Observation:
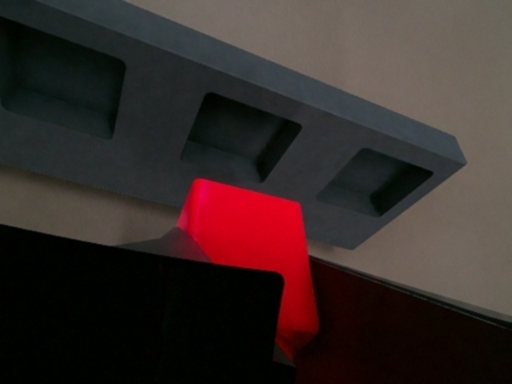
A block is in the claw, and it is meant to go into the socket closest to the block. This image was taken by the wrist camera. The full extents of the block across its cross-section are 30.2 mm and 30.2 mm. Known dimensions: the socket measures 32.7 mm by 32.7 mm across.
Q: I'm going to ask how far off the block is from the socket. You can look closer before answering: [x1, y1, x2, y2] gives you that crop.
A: [100, 30, 410, 340]
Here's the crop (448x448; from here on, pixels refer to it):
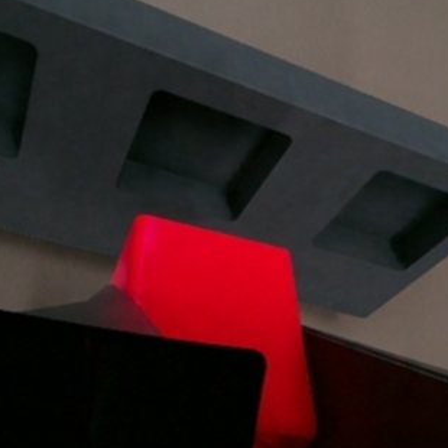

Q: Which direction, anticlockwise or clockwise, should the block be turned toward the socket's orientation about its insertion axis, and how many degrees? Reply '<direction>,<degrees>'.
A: clockwise,2

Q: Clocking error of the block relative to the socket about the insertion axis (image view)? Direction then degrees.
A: CCW 2 deg

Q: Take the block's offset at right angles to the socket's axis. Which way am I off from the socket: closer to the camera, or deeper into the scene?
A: Deeper into the scene.

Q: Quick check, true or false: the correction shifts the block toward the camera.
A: True

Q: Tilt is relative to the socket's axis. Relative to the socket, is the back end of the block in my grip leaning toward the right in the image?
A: Yes

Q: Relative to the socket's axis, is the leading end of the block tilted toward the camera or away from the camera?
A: away

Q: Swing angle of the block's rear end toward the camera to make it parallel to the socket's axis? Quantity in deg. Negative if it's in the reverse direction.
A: -6

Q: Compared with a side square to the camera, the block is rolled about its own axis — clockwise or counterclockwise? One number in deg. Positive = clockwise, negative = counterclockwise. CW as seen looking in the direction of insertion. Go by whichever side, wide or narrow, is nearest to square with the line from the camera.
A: 19
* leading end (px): (191, 280)
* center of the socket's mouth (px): (199, 164)
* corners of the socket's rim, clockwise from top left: (154, 87), (295, 137), (233, 223), (113, 188)
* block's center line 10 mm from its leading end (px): (191, 322)
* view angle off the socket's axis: 44°
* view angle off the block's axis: 51°
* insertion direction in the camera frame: [0.01, -0.78, 0.62]
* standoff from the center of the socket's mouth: 31 mm
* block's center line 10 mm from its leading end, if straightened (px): (189, 325)
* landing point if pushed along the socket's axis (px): (197, 169)
